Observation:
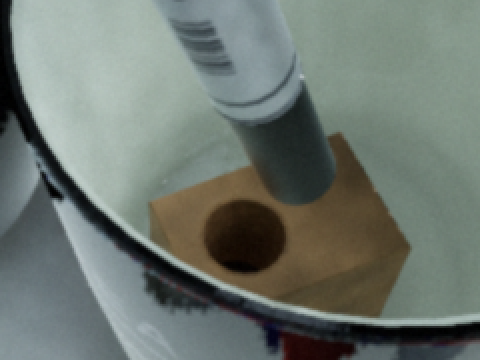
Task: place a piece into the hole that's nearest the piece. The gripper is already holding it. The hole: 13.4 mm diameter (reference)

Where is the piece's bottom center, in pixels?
[298, 172]

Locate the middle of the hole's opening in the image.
[244, 235]

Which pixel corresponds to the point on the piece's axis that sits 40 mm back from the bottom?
[228, 27]

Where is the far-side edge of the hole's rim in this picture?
[251, 200]

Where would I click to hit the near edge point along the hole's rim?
[237, 272]

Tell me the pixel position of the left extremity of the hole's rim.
[203, 228]

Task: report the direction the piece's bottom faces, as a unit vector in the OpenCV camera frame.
[0.38, 0.35, 0.86]

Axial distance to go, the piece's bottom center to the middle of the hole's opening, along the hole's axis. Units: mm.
28.9 mm

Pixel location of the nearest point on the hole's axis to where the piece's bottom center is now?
[257, 143]

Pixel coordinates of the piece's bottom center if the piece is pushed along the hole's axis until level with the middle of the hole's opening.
[279, 261]

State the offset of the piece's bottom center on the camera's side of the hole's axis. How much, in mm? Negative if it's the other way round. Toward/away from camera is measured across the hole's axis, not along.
3.5

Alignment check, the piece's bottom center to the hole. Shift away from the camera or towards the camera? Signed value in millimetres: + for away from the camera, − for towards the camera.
3.5

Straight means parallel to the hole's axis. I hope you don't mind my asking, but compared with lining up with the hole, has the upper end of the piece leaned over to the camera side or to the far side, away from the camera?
Camera side

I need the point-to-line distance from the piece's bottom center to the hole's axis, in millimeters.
7.2 mm
